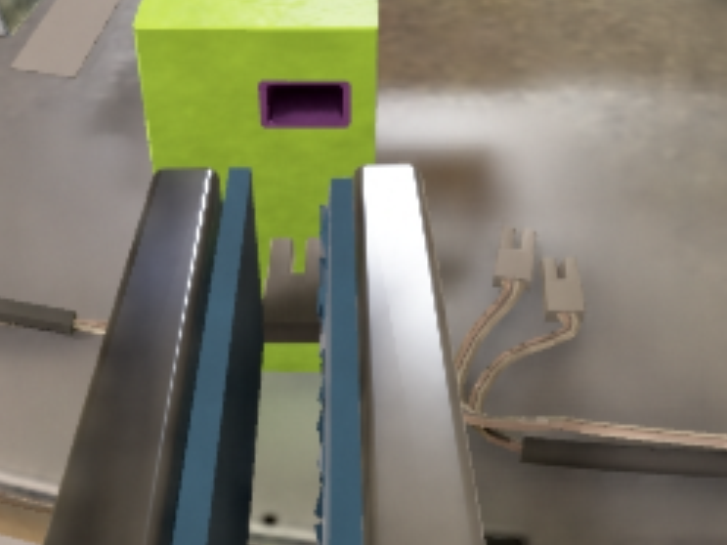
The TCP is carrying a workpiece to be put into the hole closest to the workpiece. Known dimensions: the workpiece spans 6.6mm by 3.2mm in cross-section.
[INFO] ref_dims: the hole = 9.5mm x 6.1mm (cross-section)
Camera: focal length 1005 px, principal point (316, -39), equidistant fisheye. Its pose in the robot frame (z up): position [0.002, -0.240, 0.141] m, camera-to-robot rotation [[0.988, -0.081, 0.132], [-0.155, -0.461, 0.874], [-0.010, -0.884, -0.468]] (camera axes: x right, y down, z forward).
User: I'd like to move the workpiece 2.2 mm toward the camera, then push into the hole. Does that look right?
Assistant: Not yet. Swing the workpiece's back end 2.7° away from the camera, pivoting on its leading end. Then make that move, and guide it straight in.
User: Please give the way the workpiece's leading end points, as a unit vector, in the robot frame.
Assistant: [0.19, 0.98, -0.05]
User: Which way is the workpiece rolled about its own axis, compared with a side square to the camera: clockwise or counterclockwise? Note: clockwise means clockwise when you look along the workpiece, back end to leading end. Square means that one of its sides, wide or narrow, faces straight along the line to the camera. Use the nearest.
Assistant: Counterclockwise
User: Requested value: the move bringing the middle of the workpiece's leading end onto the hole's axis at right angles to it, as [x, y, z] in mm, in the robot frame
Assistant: [-0.4, 0.1, 2.2]
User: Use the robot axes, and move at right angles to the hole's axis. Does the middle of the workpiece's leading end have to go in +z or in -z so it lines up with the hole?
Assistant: +z
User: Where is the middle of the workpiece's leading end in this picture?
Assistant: (300, 248)
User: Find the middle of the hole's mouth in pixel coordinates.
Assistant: (304, 104)
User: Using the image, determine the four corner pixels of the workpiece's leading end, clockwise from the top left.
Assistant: (271, 237), (328, 236), (329, 258), (273, 258)
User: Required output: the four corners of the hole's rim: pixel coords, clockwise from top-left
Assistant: (266, 84), (342, 84), (342, 124), (268, 123)
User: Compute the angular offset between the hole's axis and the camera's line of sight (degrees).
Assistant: 36.1°
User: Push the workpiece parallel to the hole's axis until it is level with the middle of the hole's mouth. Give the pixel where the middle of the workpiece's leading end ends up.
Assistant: (307, 118)
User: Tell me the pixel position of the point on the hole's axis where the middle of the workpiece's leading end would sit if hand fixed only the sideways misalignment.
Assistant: (297, 233)
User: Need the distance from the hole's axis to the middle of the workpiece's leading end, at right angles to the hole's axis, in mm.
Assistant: 2.3 mm
